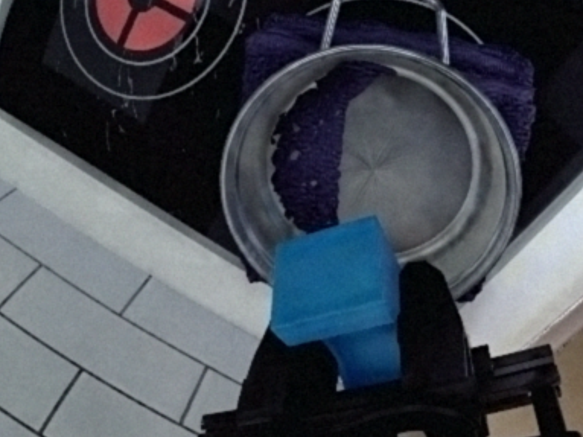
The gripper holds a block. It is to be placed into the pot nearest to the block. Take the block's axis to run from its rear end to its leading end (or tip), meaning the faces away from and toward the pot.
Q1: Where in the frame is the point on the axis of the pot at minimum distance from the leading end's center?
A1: (363, 221)
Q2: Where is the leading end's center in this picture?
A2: (362, 291)
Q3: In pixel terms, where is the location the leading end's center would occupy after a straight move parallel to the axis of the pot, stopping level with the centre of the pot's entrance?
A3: (366, 266)
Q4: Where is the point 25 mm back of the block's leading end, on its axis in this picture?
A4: (367, 362)
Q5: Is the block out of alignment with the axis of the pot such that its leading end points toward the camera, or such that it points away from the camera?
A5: Toward
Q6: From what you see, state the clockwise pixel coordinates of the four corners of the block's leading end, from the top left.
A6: (275, 242), (375, 213), (428, 327), (354, 344)
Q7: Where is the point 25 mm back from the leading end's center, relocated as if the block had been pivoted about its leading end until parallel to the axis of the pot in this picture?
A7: (355, 343)
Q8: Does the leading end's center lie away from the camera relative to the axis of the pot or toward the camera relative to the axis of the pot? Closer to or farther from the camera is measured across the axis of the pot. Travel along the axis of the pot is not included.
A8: Away
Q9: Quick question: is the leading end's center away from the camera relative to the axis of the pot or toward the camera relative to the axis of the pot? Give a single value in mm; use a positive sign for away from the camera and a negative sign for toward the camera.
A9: +24.0
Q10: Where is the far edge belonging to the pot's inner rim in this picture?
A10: (349, 317)
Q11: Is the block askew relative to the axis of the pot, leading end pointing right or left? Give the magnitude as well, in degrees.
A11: Left, 10 deg
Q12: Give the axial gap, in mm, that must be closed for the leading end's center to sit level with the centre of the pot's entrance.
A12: 15.2 mm
